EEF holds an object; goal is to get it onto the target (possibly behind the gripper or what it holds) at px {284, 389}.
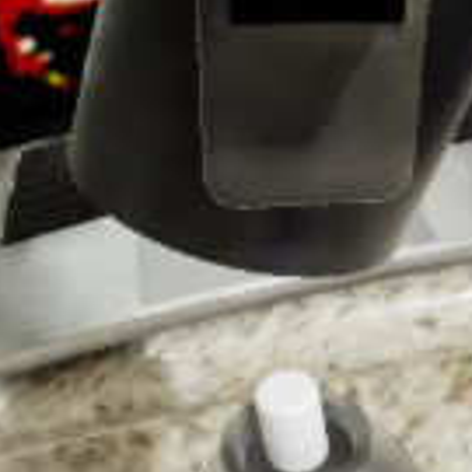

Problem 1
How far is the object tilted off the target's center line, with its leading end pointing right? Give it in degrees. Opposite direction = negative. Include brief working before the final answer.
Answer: Leading end at [242, 177]
10 mm back along its center line: [261, 117]
If it were straight, that would be at [230, 117]
The difference has a component of 30.3 px right
At about 7.17 px/mm, that's 30.3 / 7.17 = 4.2 mm
Its top leans asin(4.2 / 10) = 25° that way, so its leading end points left
So: -25
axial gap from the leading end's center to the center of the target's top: 44.4 mm
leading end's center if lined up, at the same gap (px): [242, 175]
